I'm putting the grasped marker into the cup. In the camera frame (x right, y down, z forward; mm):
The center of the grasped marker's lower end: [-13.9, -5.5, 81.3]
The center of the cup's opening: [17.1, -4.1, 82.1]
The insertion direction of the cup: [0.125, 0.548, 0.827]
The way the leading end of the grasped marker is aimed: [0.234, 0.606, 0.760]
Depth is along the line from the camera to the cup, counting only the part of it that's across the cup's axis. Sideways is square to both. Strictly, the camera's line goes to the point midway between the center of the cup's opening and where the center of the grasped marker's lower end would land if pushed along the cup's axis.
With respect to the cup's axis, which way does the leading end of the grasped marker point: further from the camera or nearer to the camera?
Nearer
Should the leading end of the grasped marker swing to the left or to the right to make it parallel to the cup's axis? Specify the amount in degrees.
Left, 6 degrees
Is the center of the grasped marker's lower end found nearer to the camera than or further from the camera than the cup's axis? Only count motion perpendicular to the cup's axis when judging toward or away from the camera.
Further
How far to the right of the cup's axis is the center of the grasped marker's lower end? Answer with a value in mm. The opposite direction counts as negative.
-30.3
